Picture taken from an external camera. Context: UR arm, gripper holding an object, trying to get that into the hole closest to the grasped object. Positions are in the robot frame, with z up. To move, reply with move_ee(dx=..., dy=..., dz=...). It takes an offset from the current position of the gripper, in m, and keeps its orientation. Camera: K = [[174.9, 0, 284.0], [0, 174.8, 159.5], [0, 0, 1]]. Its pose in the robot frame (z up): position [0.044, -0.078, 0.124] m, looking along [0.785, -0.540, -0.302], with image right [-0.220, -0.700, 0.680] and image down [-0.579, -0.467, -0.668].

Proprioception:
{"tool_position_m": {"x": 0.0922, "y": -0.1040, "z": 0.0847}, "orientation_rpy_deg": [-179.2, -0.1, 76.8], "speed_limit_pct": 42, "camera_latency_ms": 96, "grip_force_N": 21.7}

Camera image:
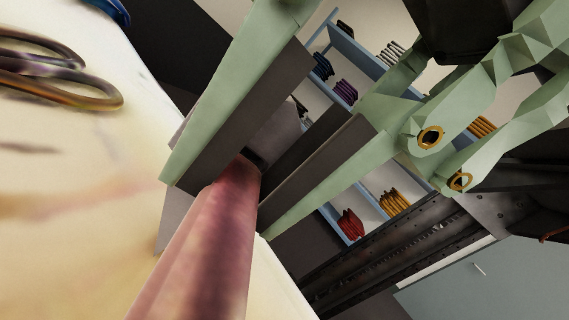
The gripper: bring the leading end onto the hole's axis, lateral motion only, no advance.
move_ee(dx=0.0001, dy=0.0003, dz=0.0026)
